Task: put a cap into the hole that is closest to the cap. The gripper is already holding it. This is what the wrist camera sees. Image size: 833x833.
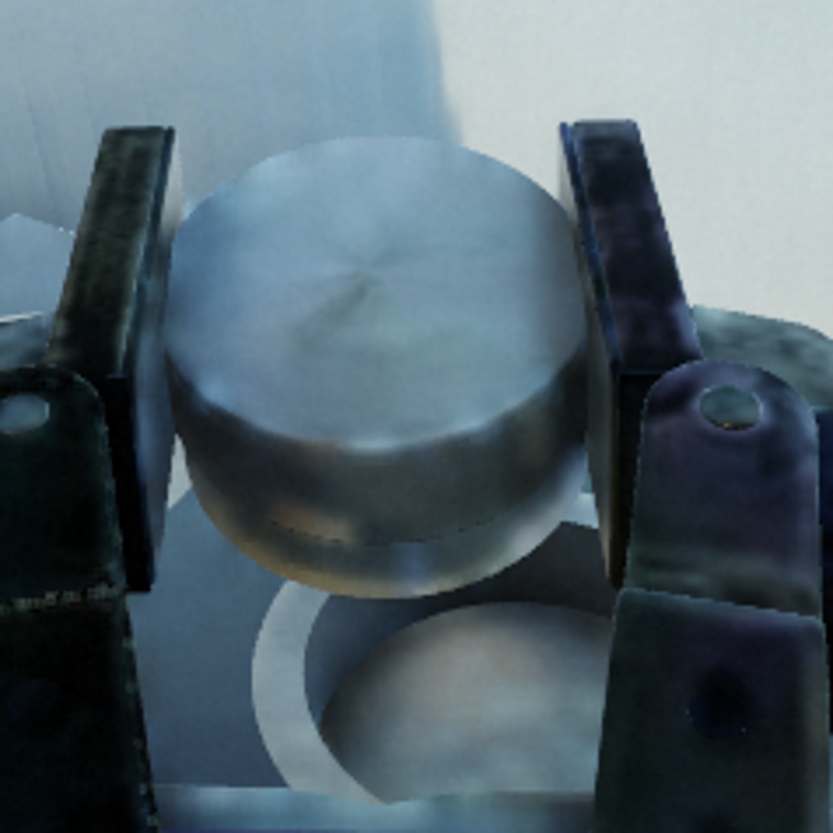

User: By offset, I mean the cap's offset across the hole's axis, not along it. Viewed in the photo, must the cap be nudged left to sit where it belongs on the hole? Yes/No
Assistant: No
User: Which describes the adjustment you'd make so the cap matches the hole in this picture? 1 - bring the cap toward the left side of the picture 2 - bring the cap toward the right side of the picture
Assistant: 2
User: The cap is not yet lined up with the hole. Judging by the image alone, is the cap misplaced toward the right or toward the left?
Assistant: Toward the left
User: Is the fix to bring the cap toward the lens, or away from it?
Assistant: Toward the lens, 2.3 mm.
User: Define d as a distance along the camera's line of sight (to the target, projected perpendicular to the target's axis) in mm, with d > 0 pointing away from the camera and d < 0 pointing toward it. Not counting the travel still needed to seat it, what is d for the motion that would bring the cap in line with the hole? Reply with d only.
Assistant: -2.3
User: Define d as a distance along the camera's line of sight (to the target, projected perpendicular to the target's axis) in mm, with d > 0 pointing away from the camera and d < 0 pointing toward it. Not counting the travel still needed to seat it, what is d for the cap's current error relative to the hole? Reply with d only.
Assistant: 2.3
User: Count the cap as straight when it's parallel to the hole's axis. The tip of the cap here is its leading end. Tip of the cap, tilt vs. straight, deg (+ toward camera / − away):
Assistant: -11.1°
